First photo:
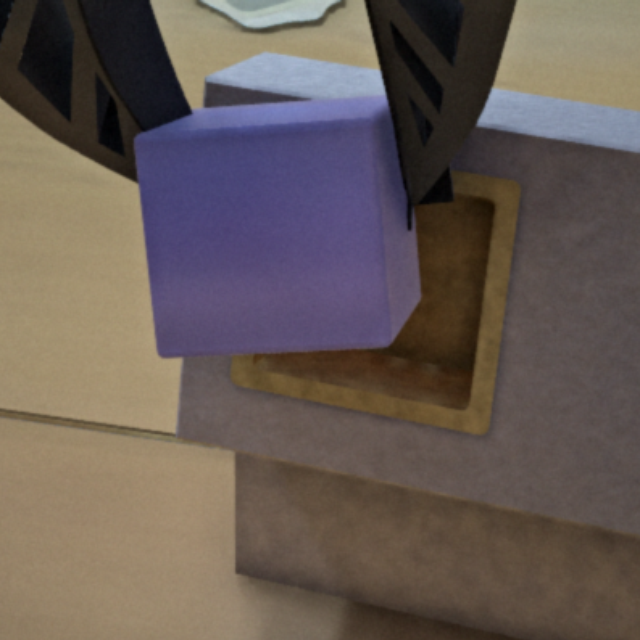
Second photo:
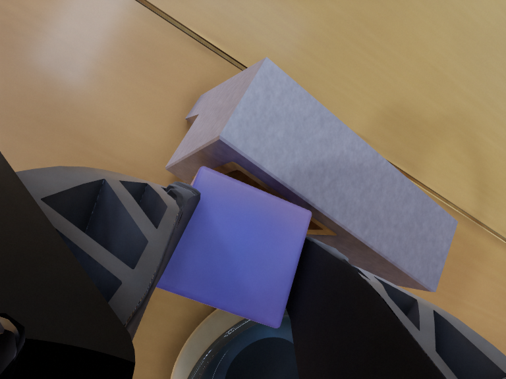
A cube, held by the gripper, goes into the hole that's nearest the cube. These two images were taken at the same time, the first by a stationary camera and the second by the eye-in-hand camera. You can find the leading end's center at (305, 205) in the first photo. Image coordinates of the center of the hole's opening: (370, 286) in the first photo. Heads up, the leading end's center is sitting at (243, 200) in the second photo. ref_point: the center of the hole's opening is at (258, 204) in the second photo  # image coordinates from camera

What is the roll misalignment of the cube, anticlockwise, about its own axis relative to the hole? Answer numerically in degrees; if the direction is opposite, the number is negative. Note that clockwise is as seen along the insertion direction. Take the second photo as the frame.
12
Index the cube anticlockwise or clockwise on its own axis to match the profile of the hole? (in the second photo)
Clockwise
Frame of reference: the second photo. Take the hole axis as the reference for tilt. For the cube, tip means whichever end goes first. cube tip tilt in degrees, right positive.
-9
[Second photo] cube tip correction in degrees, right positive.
9
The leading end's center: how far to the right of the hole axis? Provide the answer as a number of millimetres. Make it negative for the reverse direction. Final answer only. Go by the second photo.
-4.3
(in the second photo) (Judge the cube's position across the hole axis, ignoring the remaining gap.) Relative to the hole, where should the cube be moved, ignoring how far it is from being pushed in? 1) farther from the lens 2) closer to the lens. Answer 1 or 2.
1
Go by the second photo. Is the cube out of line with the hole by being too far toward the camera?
Yes
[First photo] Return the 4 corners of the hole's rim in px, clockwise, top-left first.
(271, 160), (496, 199), (468, 412), (252, 368)
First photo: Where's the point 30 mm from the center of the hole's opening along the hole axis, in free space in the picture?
(300, 344)
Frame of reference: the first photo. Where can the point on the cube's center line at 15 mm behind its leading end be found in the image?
(283, 223)
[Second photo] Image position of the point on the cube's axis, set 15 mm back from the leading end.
(225, 252)
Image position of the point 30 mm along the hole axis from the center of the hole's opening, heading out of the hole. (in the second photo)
(211, 293)
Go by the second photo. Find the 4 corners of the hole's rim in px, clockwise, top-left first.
(201, 181), (238, 169), (324, 229), (272, 228)
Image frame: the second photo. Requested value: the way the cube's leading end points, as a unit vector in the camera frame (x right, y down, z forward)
[0.31, -0.89, 0.32]
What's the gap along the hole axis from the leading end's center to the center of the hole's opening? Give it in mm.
4.9 mm
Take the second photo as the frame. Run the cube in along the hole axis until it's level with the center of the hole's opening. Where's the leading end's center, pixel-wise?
(251, 185)
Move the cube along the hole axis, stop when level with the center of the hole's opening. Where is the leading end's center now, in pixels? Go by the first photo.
(316, 197)
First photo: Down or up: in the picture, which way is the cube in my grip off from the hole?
up
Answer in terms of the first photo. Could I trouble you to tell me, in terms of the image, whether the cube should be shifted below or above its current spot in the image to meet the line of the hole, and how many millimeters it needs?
Below, 11.9 mm
